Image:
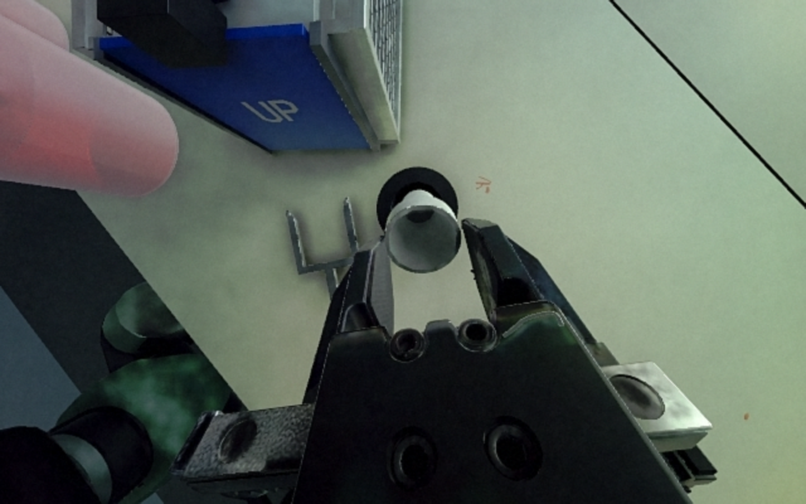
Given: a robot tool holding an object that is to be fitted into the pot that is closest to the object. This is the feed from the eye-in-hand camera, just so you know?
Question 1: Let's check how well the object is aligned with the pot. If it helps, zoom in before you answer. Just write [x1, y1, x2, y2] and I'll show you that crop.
[330, 120, 460, 250]
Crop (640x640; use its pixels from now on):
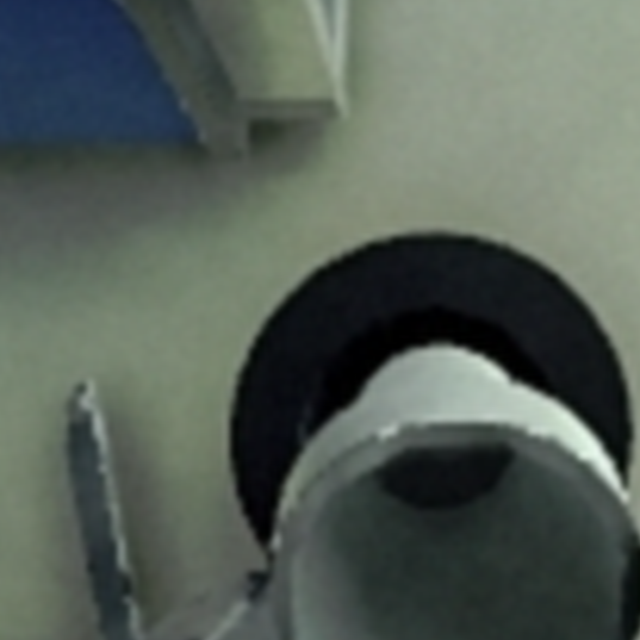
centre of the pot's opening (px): [427, 435]
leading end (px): [437, 430]
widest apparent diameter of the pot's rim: 250 px
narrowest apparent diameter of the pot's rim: 243 px
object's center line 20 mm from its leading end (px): [445, 495]
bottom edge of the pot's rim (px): [427, 559]
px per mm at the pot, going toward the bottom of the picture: 8.1
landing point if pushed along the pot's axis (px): [440, 439]
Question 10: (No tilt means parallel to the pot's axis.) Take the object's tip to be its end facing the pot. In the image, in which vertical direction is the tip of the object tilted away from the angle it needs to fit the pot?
Up
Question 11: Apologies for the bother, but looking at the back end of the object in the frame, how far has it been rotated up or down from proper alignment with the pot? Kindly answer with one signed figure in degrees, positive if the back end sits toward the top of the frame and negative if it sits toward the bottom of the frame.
-27°
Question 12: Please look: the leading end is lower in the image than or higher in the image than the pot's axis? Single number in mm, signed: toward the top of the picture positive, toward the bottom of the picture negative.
-0.5
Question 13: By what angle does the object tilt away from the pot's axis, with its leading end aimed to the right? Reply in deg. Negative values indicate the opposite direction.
-4
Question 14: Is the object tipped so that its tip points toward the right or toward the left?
Its tip points toward the left.
